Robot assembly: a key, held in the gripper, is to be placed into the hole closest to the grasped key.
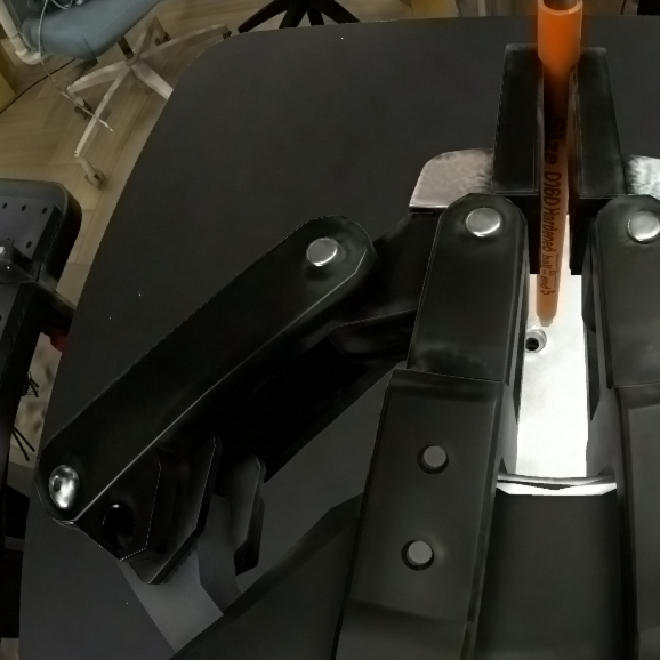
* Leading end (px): (545, 322)

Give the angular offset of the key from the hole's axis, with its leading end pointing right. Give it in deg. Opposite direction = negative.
1

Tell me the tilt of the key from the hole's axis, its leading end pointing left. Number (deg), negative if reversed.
-1
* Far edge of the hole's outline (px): (533, 327)
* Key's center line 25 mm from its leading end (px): (547, 295)

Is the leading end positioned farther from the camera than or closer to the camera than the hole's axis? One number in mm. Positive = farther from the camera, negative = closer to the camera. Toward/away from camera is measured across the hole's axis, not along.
-4.5

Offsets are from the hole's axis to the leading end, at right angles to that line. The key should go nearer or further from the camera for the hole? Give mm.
Further, 4.5 mm.
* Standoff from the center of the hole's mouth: 35.2 mm
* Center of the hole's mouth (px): (532, 339)
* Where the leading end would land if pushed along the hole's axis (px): (542, 349)
